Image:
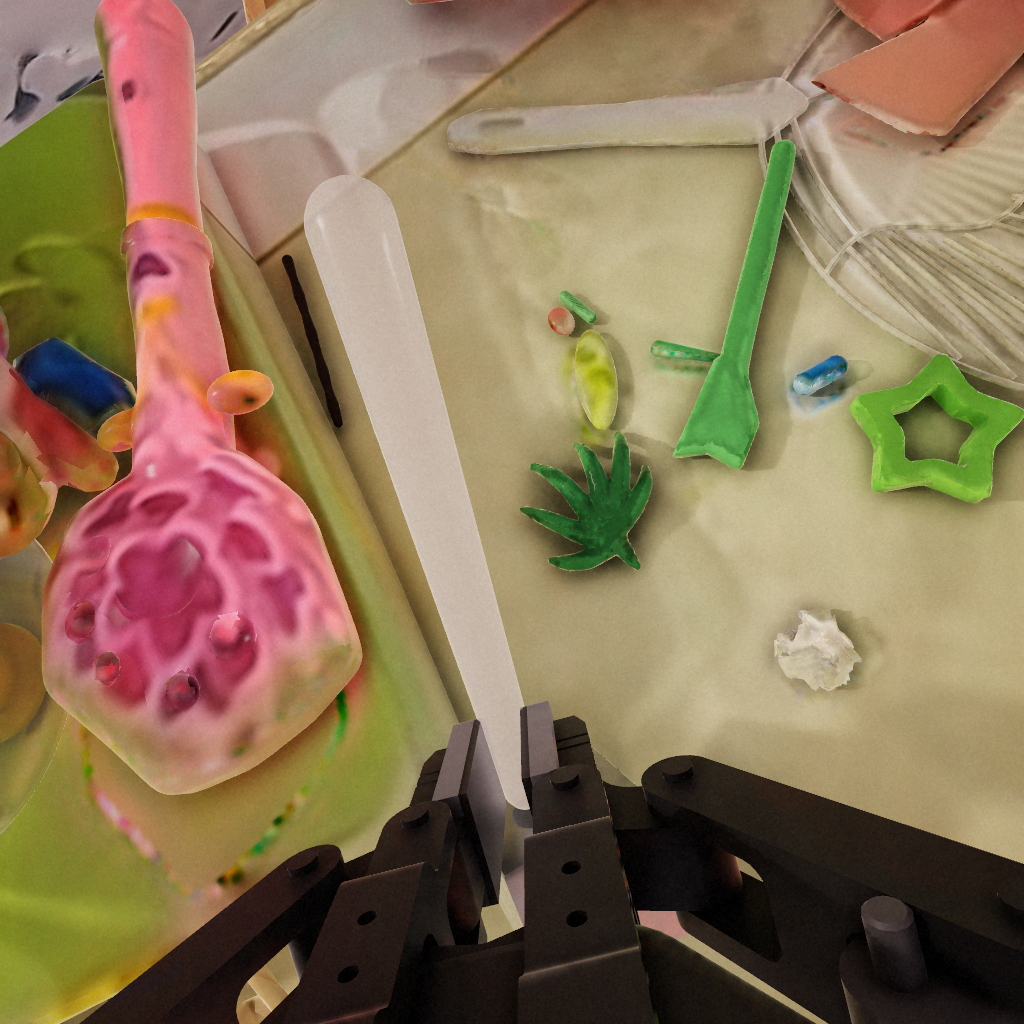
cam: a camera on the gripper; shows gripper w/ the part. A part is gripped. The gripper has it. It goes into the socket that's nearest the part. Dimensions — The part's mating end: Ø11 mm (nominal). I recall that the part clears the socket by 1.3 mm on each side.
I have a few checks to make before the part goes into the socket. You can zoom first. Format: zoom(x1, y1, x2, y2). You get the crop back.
zoom(360, 640, 610, 890)
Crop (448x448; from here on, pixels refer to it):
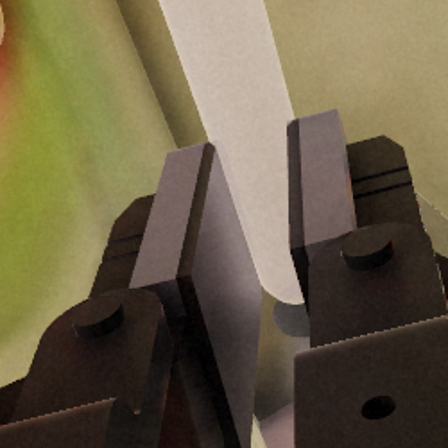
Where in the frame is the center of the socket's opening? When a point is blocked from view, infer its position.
[320, 300]
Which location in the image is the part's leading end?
[304, 295]
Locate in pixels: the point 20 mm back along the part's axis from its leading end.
[262, 159]
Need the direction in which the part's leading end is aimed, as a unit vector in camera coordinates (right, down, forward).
[0.28, 0.95, 0.15]
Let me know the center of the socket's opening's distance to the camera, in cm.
17.5 cm
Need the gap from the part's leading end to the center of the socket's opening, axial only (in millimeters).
2.0
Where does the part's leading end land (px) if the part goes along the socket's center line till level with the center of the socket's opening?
[309, 308]
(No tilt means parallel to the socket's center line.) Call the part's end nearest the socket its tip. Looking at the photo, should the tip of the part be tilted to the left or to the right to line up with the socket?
To the right.
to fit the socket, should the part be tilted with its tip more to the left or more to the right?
right
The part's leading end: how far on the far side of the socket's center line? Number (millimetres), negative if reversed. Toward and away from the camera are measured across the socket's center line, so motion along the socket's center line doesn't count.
-0.5
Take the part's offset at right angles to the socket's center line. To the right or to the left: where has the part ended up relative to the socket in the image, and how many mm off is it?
To the left, 1.8 mm
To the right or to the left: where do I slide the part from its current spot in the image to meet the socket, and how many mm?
To the right, 1.8 mm
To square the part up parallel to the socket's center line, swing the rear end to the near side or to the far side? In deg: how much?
2 degrees to the near side
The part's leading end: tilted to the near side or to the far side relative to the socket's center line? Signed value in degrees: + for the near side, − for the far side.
2
